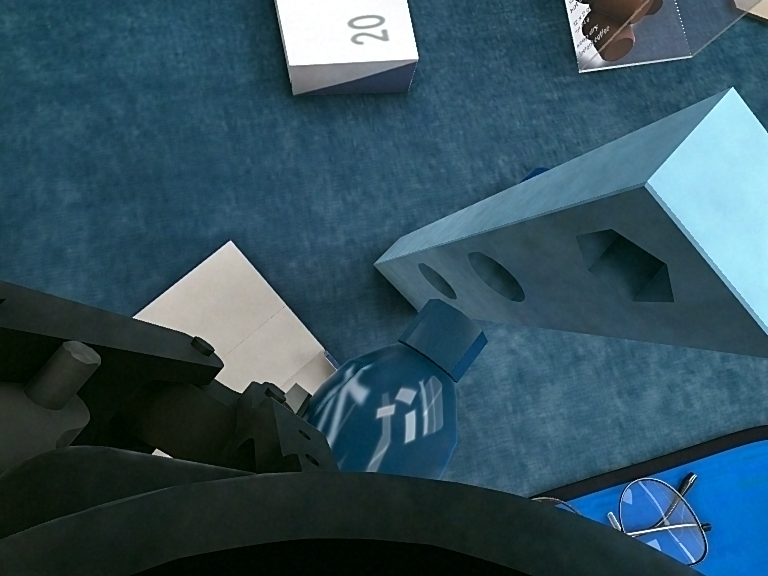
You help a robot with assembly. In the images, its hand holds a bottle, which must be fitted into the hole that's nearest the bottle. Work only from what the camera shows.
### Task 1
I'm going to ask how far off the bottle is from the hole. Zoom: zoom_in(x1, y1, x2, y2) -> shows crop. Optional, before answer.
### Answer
zoom_in(260, 160, 650, 550)
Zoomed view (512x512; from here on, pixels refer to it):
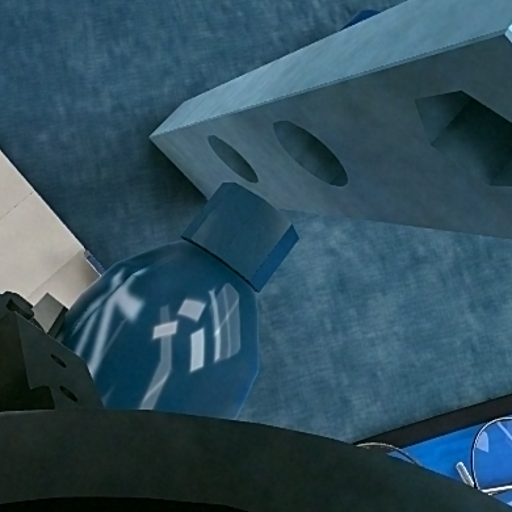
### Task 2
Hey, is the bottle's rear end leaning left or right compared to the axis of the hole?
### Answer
Right
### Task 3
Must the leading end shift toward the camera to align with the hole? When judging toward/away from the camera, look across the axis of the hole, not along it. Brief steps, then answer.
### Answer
Leading end at (260, 209), hole at (309, 153)
Gap along the axis ≈ 19.0 mm
Pushed straight in, it lands at (314, 152)
Its miss has a component of 4.7 px toward the camera
Scale that way ≈ 1.4 px/mm
Offset = 4.7 / 1.4 = 3.4 mm
Answer: No
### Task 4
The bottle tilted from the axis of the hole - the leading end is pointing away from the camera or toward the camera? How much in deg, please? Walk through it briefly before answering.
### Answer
If it were straight, the bottle would be seen about 77° from end-on
It's seen about 78° from end-on
Its rear end leans 78 - 77 = 1° away from the camera, so its leading end points toward the camera
Answer: 1° toward
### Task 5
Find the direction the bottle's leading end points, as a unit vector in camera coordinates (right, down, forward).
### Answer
[0.61, -0.77, 0.17]
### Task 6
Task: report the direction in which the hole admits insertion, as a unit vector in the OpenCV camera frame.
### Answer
[0.69, -0.70, 0.16]
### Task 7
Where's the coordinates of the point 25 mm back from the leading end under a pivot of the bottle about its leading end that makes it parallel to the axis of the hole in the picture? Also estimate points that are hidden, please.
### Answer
(186, 288)
